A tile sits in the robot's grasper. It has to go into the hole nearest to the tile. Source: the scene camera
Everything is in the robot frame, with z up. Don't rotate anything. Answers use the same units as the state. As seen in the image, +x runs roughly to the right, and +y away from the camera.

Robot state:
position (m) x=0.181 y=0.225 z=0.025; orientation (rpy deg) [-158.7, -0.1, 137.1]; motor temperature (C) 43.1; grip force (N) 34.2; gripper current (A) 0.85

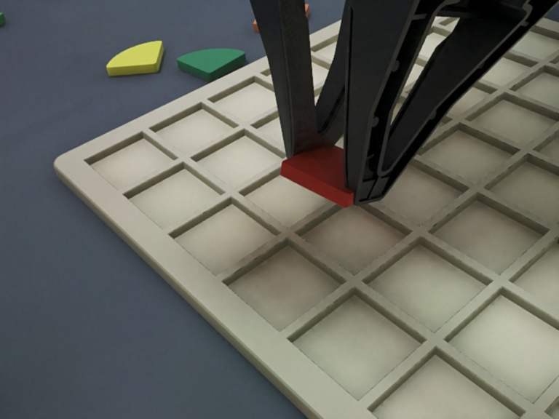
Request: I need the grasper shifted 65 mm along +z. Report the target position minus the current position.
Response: x=0.000 y=0.000 z=0.065
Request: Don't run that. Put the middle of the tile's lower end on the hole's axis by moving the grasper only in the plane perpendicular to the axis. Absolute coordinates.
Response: x=0.187 y=0.219 z=0.025
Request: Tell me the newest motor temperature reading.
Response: 43.1 C
